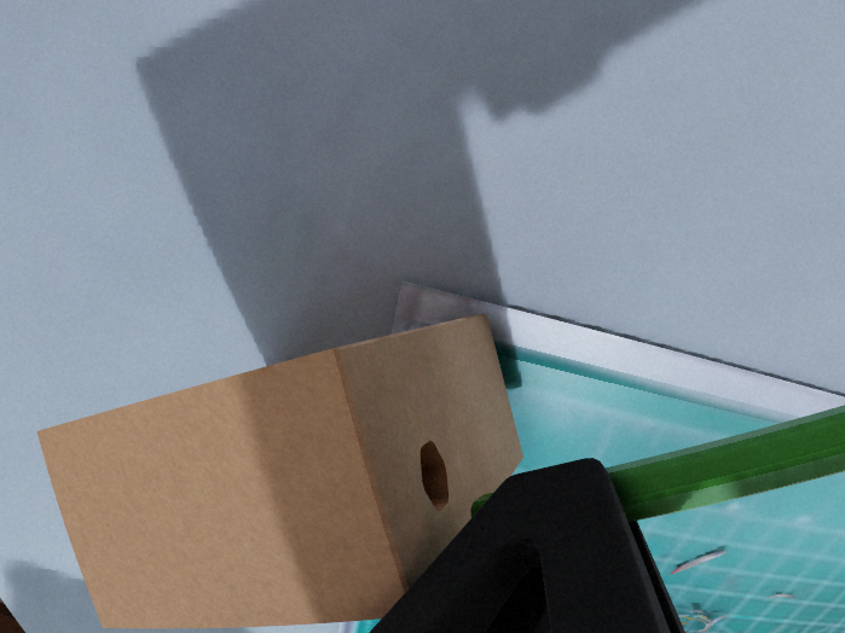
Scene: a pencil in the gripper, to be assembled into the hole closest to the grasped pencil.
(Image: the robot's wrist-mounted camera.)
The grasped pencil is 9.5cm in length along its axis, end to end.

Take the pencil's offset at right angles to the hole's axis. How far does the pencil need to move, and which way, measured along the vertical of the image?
8.0 mm toward the top
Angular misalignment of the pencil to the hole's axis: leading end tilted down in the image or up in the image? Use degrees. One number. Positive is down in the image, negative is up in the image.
1.0
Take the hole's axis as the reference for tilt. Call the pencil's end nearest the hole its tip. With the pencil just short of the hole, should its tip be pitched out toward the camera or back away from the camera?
Out toward the camera
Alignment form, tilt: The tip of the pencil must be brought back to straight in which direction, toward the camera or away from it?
The tip must be brought back 14.4° toward the camera.
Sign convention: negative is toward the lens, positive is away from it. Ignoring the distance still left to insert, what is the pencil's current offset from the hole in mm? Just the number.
1.7
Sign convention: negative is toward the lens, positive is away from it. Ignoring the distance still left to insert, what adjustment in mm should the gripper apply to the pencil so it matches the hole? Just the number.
-1.7
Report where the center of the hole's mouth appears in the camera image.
(434, 475)
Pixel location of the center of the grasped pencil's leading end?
(483, 521)
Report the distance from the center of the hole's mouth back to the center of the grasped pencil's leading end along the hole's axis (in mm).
5.5
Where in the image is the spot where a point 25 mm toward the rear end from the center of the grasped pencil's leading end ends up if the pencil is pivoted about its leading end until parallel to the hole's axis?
(651, 489)
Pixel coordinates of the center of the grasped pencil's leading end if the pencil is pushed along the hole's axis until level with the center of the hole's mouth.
(448, 527)
